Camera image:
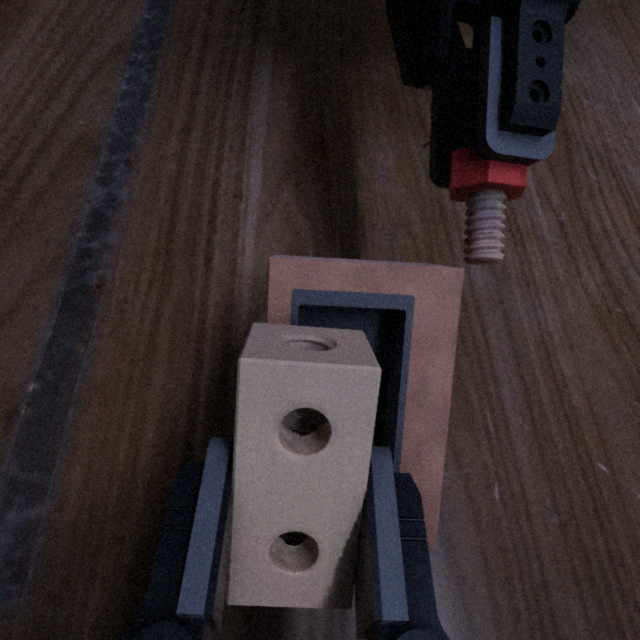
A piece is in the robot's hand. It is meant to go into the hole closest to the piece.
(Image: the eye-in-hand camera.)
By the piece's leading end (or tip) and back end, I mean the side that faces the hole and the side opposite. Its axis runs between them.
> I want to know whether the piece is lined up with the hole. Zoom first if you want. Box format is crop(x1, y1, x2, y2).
crop(150, 230, 520, 600)
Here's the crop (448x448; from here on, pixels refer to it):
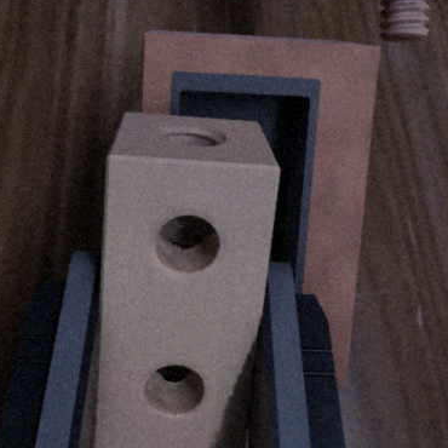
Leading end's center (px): (180, 243)
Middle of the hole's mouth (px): (236, 221)
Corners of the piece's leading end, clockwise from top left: (123, 110), (258, 121), (231, 361), (109, 355)
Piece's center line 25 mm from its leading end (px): (180, 305)
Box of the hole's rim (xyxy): [167, 89, 310, 342]
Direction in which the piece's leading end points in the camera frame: [-0.04, -0.25, 0.97]
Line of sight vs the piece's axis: 27.4°
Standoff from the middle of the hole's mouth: 6.0 mm
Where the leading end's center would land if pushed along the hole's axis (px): (180, 234)
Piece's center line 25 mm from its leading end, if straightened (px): (180, 294)
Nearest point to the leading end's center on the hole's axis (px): (239, 230)
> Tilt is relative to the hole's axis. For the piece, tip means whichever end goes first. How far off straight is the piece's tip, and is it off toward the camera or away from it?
5.4°, toward the camera
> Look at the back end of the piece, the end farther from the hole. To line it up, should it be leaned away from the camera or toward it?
Toward it
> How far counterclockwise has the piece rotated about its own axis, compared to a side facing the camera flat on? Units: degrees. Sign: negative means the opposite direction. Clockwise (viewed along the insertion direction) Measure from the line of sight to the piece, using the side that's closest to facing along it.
-4.4
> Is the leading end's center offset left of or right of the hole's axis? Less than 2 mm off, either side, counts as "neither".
Left
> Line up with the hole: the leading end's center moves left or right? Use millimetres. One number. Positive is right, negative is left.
+13.9
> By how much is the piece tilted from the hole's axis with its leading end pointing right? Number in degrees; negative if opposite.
+0.7
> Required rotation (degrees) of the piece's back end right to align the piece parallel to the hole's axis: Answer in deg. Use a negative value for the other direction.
+0.7
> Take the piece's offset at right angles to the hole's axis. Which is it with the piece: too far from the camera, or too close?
Too far from the camera, 1.3 mm.
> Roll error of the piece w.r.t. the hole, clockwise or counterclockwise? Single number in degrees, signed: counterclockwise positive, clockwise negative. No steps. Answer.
-1.5
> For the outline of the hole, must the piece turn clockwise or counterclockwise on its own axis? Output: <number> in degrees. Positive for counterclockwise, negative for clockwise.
+1.5
